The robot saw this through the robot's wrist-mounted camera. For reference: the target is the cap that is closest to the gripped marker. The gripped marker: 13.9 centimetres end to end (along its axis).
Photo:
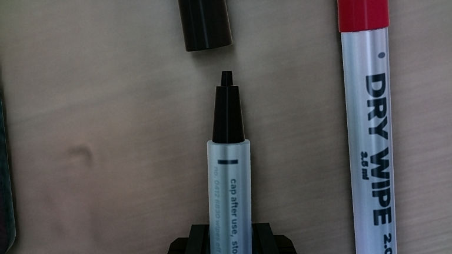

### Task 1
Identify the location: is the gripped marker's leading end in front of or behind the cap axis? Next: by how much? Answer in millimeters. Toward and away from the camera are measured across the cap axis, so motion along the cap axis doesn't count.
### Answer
Hard to tell from this view: probably between 21.0 mm in front and 4.0 mm behind. A closer look or another angle would help.

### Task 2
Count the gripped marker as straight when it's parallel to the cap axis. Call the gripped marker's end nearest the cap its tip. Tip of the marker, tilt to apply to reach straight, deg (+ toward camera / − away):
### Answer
7°

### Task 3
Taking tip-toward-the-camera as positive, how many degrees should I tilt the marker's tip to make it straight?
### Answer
7 degrees

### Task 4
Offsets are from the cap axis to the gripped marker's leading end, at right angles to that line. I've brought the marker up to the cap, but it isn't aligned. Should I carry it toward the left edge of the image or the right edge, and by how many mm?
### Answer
The left edge, 4.7 mm

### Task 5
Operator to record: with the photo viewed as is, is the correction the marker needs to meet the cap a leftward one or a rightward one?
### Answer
Leftward

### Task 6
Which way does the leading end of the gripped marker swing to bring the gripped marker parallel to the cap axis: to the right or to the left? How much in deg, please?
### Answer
left, 8°

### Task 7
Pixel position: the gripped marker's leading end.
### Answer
[226, 71]

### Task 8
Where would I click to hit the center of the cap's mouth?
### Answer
[209, 47]

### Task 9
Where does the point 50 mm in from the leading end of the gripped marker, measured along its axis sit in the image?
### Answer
[230, 208]

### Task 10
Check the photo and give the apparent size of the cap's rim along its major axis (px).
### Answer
41 px

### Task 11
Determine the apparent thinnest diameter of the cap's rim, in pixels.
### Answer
2 px

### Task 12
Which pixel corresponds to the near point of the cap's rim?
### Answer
[209, 48]

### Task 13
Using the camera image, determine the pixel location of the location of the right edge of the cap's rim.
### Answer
[229, 44]

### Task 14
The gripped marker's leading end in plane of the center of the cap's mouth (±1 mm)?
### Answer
no

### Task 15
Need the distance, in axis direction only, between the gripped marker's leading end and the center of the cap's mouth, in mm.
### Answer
8.8 mm

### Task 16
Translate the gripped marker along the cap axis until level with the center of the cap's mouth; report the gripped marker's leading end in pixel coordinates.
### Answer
[222, 45]

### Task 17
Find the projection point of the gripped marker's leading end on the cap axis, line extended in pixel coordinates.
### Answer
[213, 72]
